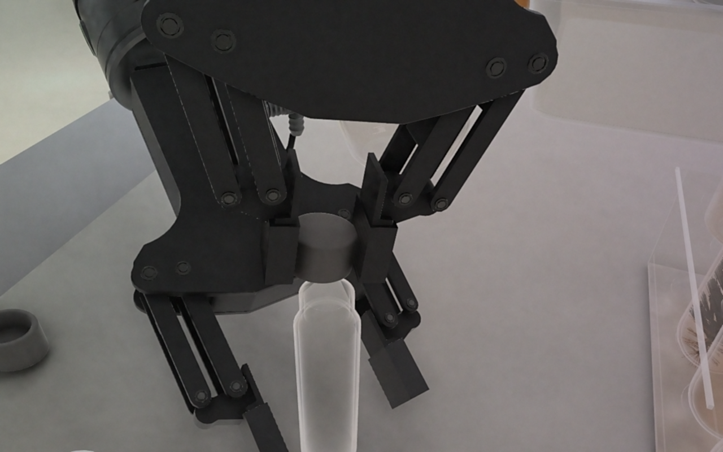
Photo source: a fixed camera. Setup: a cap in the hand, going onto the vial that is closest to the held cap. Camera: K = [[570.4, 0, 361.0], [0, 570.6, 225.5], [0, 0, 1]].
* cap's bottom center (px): (318,263)
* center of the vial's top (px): (327,289)
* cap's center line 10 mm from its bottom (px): (322,235)
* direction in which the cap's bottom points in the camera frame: [-0.15, 0.85, 0.51]
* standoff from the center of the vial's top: 3.0 mm
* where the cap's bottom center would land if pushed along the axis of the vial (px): (318,271)
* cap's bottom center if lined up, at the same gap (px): (326,281)

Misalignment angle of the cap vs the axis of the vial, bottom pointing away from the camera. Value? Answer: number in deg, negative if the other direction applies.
-4.4

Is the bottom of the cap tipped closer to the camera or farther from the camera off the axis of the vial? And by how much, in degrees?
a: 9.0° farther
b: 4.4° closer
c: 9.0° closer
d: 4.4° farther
b

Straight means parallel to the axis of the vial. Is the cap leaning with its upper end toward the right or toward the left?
Its upper end is leaning toward the right.

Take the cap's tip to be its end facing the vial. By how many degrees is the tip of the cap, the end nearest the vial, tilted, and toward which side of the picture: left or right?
7.0° to the left

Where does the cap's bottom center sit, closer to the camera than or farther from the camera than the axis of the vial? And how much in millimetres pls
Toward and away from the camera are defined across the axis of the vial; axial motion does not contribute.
7.9 mm farther

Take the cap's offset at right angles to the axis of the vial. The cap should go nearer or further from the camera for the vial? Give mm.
Nearer, 7.9 mm.
